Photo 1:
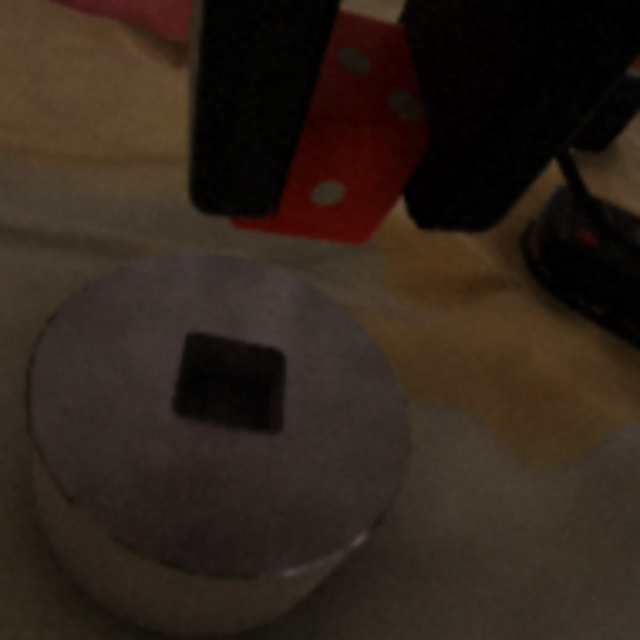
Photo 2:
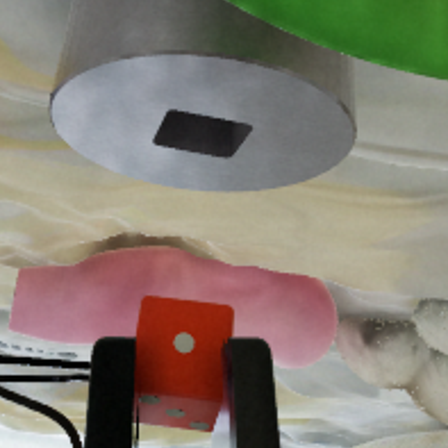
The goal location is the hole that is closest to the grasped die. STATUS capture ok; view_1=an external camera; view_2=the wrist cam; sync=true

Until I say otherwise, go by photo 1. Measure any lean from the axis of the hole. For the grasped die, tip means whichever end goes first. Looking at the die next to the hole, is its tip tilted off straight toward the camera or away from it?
Its tip is tilted off away from the camera.
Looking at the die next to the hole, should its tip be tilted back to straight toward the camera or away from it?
Its tip should be tilted back toward the camera.
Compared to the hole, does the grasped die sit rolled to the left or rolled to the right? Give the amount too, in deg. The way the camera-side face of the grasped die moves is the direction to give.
10° right
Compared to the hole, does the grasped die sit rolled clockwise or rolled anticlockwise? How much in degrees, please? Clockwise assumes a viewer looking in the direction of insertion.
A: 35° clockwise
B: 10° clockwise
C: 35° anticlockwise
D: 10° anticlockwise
D
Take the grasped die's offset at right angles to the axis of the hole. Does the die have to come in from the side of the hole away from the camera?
Yes
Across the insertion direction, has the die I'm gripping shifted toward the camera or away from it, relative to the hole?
It has shifted away from the camera.
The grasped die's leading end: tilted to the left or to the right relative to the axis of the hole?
Left
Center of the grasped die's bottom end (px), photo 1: [292, 184]
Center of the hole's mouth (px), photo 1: [232, 380]
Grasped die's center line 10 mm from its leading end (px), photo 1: [328, 111]
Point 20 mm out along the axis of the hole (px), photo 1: [266, 286]
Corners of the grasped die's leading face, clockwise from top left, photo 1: [221, 119], [348, 144], [366, 251], [225, 233]
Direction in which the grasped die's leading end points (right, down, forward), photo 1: [-0.28, 0.42, 0.86]
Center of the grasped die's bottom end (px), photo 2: [185, 318]
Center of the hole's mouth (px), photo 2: [201, 135]
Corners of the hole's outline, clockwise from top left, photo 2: [168, 108], [255, 125], [230, 159], [150, 144]
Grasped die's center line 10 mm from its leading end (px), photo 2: [179, 377]
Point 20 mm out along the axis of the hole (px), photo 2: [191, 237]
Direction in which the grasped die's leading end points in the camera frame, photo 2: [0.08, -0.70, 0.71]
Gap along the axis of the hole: 33.4 mm
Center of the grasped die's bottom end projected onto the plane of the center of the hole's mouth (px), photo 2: [202, 140]
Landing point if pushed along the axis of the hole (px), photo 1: [229, 369]
